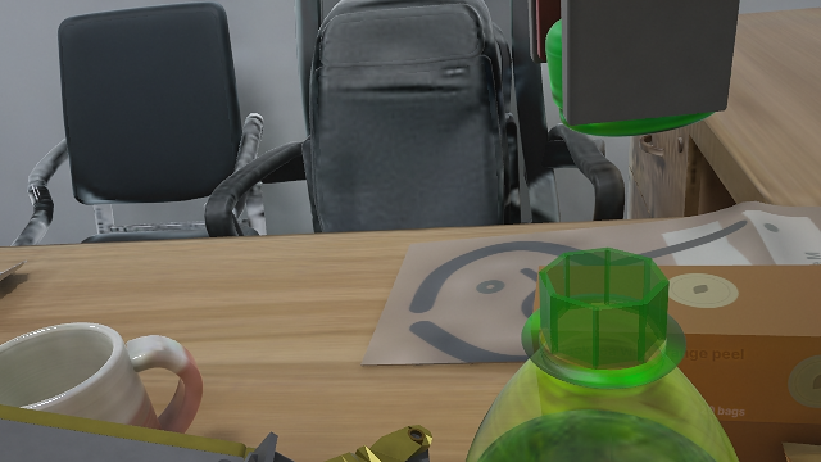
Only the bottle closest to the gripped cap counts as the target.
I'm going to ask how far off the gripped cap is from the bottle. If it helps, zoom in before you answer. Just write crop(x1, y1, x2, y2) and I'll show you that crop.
crop(490, 30, 810, 350)
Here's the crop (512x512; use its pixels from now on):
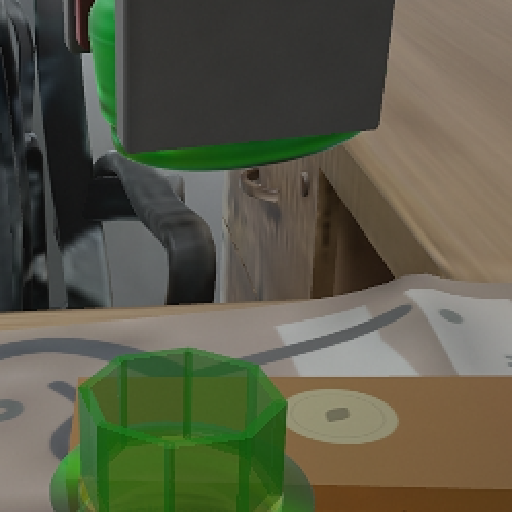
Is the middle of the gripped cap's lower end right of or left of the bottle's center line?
Right
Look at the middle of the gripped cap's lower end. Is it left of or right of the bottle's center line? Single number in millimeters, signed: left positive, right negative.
-6.2
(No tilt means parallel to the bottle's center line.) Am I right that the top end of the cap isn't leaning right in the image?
Yes
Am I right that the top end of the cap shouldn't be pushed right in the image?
No
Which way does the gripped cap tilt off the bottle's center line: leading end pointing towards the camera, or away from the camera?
Away
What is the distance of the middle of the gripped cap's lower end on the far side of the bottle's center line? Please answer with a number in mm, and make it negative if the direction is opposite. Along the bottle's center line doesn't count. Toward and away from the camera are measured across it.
4.2
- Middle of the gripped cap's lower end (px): (241, 124)
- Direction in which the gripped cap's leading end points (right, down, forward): [0.22, 0.88, 0.43]
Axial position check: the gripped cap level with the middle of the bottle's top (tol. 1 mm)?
No
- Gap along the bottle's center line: 32.5 mm
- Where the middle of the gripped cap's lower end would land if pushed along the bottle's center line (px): (232, 378)
